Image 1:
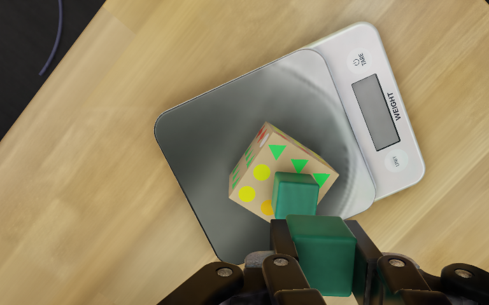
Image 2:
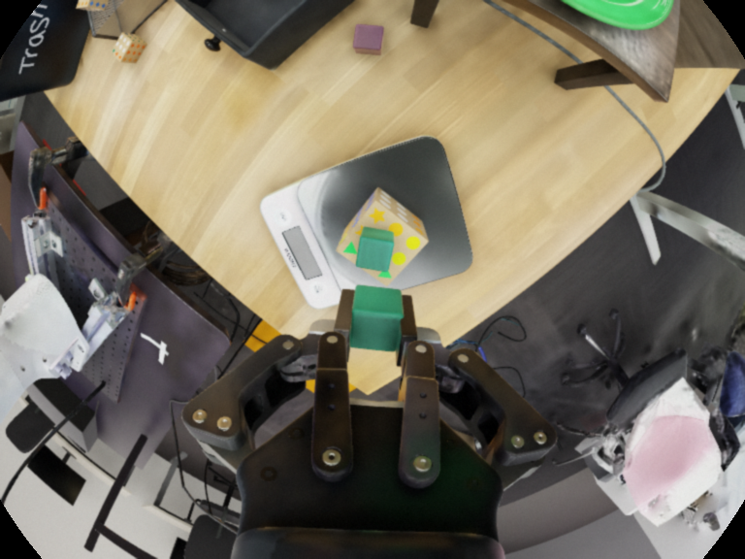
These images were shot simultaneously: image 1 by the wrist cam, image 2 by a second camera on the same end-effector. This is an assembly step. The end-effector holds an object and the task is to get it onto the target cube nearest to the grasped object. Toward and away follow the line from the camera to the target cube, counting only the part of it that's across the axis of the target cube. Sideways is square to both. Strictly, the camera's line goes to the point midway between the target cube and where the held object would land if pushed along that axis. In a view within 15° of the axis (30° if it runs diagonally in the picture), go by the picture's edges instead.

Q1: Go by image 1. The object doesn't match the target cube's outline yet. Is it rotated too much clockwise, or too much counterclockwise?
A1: It's rotated too much counterclockwise.
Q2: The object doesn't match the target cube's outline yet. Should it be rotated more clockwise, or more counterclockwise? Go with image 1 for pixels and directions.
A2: It should be rotated more clockwise.
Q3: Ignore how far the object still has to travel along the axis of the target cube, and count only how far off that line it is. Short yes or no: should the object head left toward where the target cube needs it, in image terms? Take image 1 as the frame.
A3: No
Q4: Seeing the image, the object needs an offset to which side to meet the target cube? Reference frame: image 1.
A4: The right
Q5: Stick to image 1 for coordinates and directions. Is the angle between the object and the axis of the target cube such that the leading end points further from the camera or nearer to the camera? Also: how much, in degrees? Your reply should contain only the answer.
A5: further, 1.9°
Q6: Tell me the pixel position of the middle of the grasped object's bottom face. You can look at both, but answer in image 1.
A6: x=311, y=240
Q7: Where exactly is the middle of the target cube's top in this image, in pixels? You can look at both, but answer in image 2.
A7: x=374, y=255
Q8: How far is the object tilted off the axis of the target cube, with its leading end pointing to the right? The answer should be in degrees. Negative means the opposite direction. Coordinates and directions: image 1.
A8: 0.8
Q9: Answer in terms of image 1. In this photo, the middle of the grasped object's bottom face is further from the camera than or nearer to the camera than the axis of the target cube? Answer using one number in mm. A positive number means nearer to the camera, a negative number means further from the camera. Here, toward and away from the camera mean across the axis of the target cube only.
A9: 5.3
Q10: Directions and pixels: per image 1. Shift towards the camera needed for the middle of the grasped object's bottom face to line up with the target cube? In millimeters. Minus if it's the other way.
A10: -5.3
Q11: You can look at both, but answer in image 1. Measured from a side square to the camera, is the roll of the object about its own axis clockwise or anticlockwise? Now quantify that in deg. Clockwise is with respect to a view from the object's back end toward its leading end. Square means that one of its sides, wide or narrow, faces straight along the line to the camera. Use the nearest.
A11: clockwise, 26.2°
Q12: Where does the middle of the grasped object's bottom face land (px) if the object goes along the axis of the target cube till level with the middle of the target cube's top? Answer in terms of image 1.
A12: x=291, y=197
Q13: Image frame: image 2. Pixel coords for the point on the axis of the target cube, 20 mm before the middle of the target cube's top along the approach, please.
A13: x=373, y=267
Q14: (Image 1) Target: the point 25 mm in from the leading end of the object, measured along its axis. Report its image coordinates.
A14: x=322, y=267
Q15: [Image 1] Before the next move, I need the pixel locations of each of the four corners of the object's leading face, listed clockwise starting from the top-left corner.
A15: x=285, y=212, x=341, y=215, x=336, y=266, x=281, y=264
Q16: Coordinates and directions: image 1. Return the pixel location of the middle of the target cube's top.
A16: x=297, y=202
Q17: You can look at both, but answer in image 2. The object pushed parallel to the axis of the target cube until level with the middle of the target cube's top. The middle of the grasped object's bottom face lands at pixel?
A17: x=379, y=260
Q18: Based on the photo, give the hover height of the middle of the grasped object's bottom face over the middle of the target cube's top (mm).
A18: 59.5 mm
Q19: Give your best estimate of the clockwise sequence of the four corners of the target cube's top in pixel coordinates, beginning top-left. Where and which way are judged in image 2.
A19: x=360, y=236, x=394, y=243, x=387, y=273, x=355, y=267
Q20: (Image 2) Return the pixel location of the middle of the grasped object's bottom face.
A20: x=376, y=304
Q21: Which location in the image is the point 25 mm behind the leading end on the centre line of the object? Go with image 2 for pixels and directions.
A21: x=375, y=332
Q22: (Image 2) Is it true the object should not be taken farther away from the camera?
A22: Yes
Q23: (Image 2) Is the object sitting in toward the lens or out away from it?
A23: out
